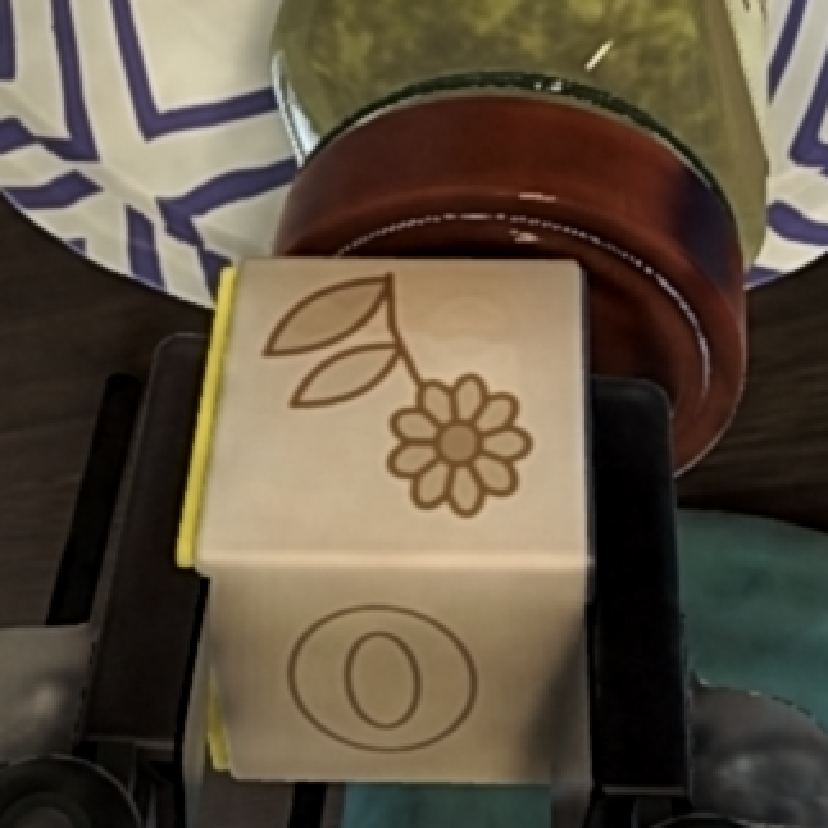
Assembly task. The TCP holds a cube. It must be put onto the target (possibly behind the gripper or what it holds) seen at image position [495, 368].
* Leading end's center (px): [410, 375]
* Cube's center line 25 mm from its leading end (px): [395, 624]
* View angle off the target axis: 49.9°
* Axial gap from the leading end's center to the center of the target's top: 4.3 mm
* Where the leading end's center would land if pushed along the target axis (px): [416, 337]
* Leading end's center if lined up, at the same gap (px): [491, 407]

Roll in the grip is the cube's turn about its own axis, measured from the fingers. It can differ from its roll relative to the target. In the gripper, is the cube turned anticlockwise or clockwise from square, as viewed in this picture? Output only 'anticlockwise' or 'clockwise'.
anticlockwise

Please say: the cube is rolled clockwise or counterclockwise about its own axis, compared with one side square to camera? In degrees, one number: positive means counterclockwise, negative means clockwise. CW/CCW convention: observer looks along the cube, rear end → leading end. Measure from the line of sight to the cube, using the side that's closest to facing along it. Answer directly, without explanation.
4.1

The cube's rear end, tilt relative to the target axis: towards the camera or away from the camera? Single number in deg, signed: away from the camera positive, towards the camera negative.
-1.3

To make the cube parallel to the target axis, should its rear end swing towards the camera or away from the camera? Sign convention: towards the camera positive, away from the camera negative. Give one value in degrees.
-1.3

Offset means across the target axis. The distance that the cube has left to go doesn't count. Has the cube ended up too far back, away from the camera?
No

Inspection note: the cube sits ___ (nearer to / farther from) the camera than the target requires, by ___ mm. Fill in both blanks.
Nearer to, 2.8 mm

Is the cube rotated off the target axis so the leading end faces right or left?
Left

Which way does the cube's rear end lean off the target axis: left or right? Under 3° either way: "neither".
Right
